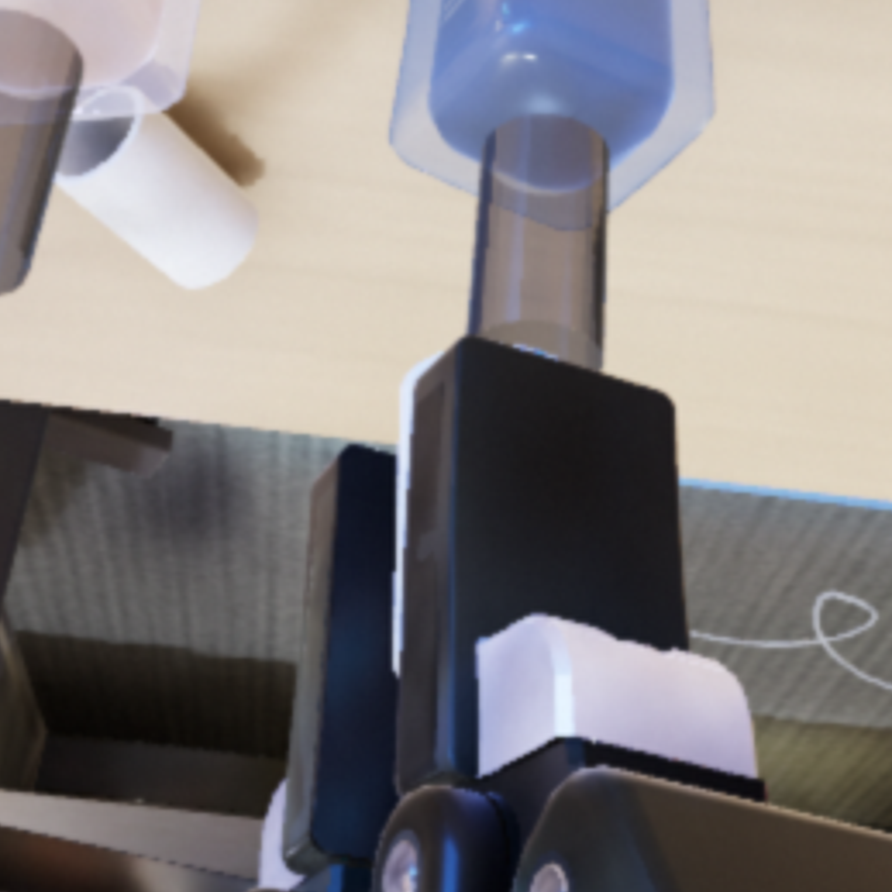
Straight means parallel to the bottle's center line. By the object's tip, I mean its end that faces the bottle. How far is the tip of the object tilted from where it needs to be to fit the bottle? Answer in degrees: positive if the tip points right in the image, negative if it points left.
-3°
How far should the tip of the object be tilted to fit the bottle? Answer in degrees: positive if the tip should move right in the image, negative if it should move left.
+3°
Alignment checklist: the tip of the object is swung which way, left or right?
left
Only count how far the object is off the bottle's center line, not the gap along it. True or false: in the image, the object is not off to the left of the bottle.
False
